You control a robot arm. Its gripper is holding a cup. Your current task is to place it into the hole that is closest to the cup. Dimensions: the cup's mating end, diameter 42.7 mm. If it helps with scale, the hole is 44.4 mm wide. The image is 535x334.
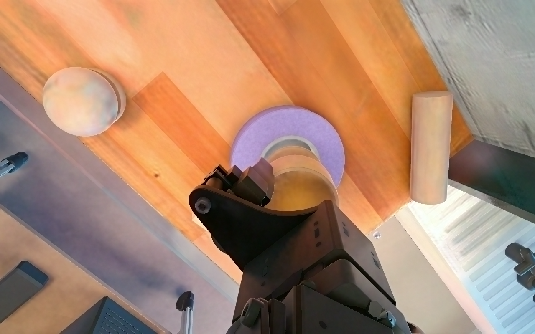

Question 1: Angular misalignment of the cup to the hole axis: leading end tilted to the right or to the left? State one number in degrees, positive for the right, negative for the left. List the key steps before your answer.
Leading end at (292,175)
50 mm back along its center line: (296,203)
If it were straight, that would be at (314,205)
The difference has a component of 17.4 px to the left
At about 1.74 px/mm, that's 17.4 / 1.74 = 10.0 mm
Its back end leans asin(10.0 / 50) = 12° that way, so its leading end points to the right
=> +12

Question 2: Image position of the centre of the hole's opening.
(289,166)

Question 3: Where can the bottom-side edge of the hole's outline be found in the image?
(289,193)

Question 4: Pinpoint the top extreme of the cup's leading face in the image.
(293,145)

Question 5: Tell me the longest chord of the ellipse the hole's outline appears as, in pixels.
58

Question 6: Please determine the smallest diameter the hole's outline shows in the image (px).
53

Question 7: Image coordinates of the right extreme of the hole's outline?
(317,165)

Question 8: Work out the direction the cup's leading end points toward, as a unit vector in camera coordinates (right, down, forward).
[0.03, -0.29, 0.96]

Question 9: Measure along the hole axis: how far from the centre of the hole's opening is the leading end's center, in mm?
25.7 mm

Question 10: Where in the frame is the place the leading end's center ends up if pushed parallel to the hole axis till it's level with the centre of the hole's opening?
(284,164)

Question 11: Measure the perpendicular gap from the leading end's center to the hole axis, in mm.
4.5
